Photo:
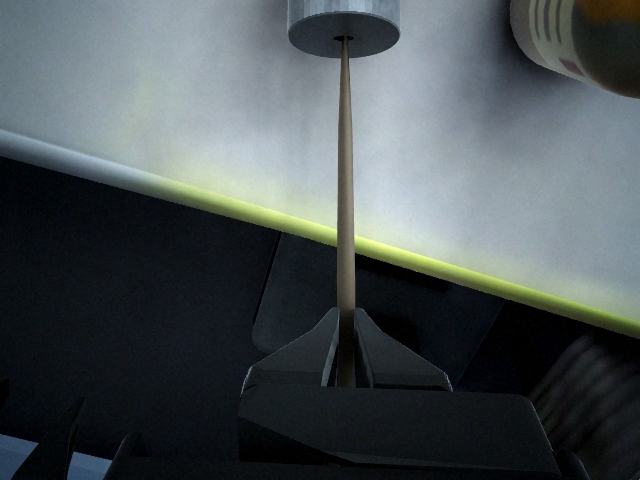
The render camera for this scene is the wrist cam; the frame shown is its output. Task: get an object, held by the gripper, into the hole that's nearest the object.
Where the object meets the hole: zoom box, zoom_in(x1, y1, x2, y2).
zoom_in(270, 20, 390, 140)
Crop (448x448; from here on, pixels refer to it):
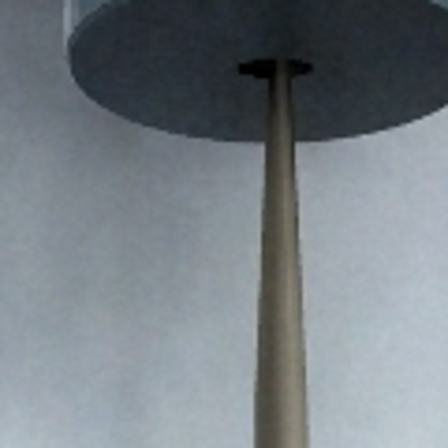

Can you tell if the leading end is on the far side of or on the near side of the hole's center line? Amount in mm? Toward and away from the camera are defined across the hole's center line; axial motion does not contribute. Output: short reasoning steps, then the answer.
Leading end at [279, 62], hole at [275, 68]
Gap along the axis ≈ 0.6 mm
Pushed straight in, it lands at [279, 57]
Its miss has a component of 11.4 px to the near side
Scale that way ≈ 3.9 px/mm
Offset = 11.4 / 3.9 = 2.9 mm
Answer: 2.9 mm to the near side

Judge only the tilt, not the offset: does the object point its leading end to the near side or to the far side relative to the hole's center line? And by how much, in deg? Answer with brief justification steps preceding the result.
If it were straight, the object would be seen about 68° from end-on
It's seen about 73° from end-on
Its tail end leans 73 - 68 = 5° to the far side, so its leading end points to the near side
Answer: 5° to the near side

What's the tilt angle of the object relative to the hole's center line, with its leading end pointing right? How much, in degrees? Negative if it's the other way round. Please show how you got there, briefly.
Leading end at [279, 62]
30 mm back along its center line: [281, 357]
If it were straight, that would be at [276, 352]
The difference has a component of 4.6 px right
At about 9.59 px/mm, that's 4.6 / 9.59 = 0.5 mm
Its tail end leans asin(0.5 / 30) = 1° that way, so its leading end points left
Answer: -1

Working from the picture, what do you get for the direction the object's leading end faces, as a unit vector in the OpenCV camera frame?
[-0.01, -1.00, -0.09]

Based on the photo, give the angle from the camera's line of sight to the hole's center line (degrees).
68
